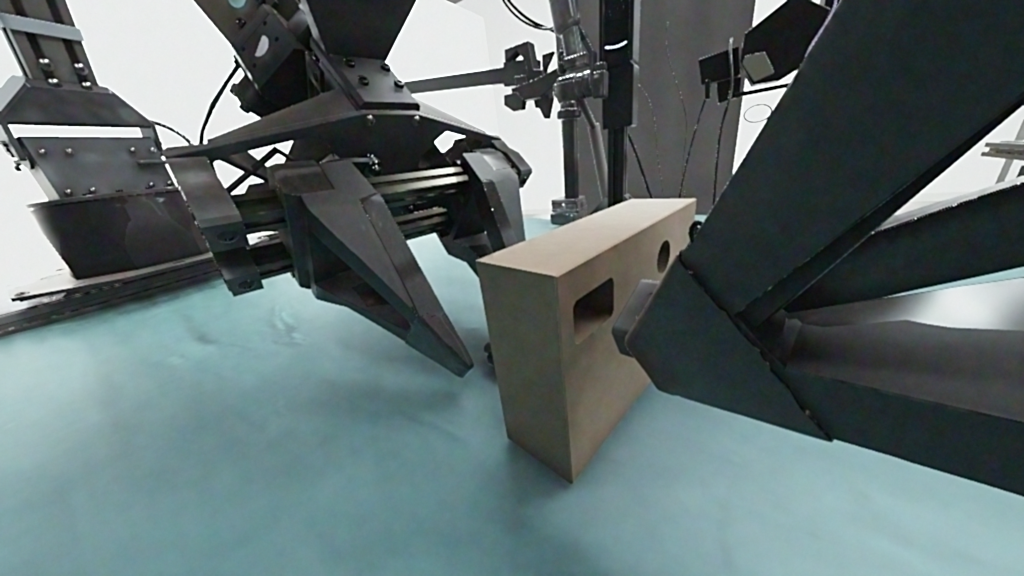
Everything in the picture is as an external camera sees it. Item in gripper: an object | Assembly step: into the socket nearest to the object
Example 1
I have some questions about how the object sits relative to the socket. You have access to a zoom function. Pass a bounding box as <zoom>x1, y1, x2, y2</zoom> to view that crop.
<zoom>550, 230, 690, 370</zoom>
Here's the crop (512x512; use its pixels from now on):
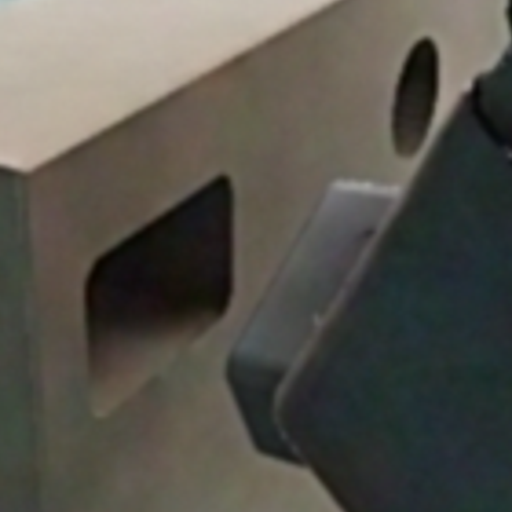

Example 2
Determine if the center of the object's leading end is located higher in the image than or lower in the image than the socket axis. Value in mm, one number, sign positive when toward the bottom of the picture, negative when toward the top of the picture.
-0.6

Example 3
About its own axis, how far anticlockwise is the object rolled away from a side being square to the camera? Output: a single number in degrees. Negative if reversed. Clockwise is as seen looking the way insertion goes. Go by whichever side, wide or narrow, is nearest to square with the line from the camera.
-35

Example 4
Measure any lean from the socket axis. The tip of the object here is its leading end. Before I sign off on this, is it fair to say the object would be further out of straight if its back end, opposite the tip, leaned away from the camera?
No

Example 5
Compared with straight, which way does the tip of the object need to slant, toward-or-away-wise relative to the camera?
Toward the camera

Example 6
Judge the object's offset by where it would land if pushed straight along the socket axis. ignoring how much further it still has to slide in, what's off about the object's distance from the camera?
it's too far

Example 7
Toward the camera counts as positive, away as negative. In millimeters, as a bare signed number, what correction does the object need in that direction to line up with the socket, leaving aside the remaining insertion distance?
1.7

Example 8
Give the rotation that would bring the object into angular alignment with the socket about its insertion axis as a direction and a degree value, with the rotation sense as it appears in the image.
clockwise 25 deg

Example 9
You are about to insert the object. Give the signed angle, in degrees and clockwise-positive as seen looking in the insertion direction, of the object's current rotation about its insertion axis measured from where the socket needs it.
-25°

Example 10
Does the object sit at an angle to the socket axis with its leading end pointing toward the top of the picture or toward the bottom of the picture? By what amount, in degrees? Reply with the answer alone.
Down, 1 degree
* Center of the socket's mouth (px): (165, 290)
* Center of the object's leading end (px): (290, 313)
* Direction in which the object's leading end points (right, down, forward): [-0.69, -0.15, 0.71]
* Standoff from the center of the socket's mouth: 8.2 mm
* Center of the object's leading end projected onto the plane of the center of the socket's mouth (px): (178, 285)
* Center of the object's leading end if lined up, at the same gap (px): (278, 319)
